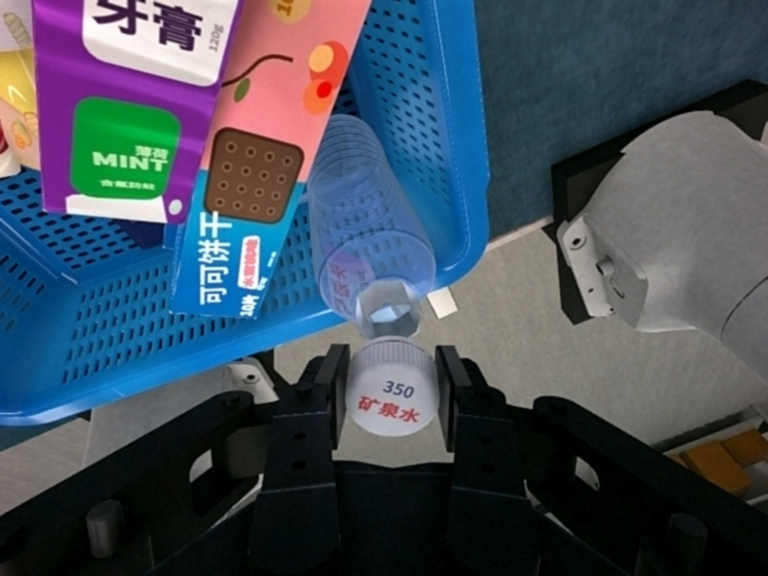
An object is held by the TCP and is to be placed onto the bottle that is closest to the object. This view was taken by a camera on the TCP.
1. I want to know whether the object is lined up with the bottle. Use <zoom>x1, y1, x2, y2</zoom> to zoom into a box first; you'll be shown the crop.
<zoom>280, 300, 450, 470</zoom>
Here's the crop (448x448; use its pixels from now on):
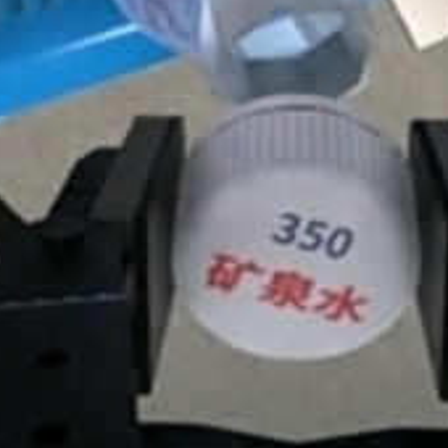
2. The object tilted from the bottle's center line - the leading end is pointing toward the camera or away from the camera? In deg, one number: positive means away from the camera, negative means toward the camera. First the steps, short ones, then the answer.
If it were straight, the object would be seen about 55° from end-on
It's seen about 38° from end-on
Its tail end leans 55 - 38 = 17° toward the camera, so its leading end points away from the camera
Answer: 17
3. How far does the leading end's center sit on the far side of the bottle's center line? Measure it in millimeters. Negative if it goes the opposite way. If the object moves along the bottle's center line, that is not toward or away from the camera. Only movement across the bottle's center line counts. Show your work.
Leading end at (295, 189), bottle at (296, 66)
Gap along the axis ≈ 20.7 mm
Pushed straight on, it lands at (267, 83)
Its miss has a component of 8.4 px away from the camera
Scale that way ≈ 4.25 px/mm
Offset = 8.4 / 4.25 = 2.0 mm
Answer: 2.0
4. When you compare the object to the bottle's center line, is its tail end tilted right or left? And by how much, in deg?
Left, 9 degrees
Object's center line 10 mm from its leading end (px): (296, 236)
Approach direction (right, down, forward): [-0.20, -0.65, 0.73]
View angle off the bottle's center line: 48 degrees
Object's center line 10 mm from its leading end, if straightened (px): (311, 248)
